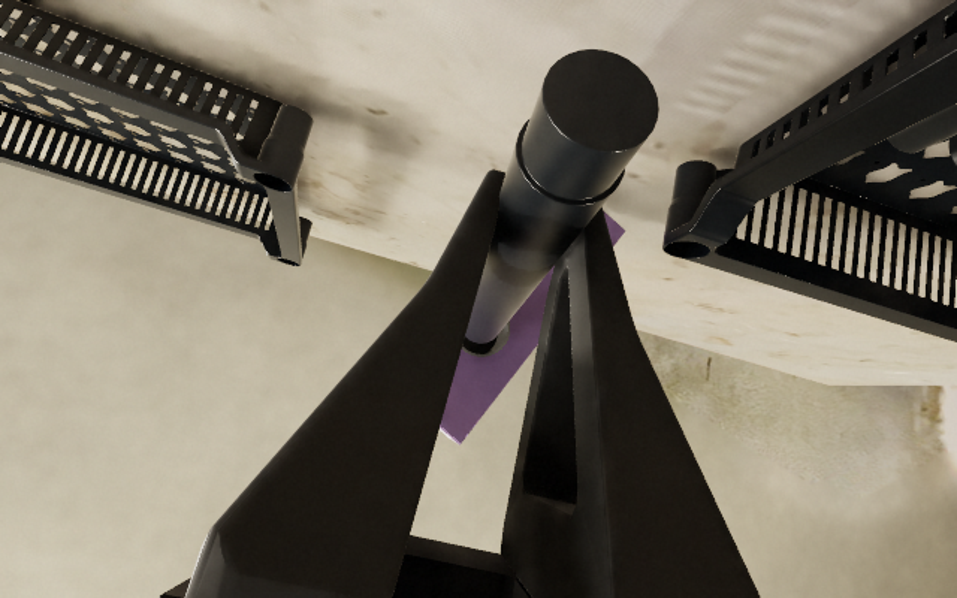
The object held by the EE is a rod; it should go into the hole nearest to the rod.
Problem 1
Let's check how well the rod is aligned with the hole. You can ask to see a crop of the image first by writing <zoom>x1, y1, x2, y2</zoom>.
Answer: <zoom>430, 270, 600, 440</zoom>
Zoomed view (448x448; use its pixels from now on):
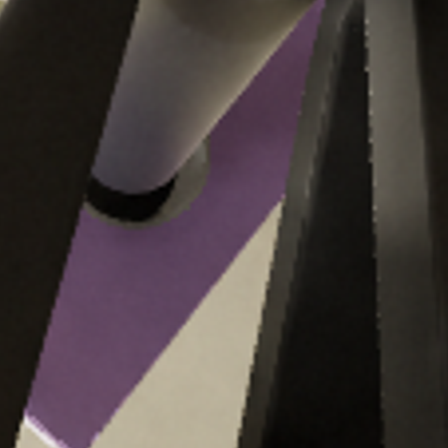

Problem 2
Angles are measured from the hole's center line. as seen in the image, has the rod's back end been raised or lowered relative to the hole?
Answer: it's been raised.

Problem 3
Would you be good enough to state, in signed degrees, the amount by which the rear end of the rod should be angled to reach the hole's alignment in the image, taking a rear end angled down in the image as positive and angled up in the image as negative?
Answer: +4°

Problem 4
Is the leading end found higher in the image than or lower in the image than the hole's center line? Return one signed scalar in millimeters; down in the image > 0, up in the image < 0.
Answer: -0.8

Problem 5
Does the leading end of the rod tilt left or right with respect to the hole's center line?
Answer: right

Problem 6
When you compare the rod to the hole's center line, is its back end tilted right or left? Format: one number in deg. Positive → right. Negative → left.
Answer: -6

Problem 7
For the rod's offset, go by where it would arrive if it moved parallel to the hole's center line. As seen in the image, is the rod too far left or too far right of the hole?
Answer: Too far left

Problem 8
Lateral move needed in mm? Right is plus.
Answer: 1.8 mm
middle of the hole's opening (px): [134, 148]
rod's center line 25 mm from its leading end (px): [152, 99]
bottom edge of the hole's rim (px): [134, 222]
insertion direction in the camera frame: [-0.22, 0.19, 0.96]
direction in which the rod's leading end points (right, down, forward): [-0.11, 0.26, 0.96]

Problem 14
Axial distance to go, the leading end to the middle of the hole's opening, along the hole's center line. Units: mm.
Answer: Unclear from nearly end-on: about 1 to 21 mm. A look from the side would settle it.
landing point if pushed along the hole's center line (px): [123, 143]
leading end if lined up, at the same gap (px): [143, 143]
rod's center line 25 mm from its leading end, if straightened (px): [172, 112]
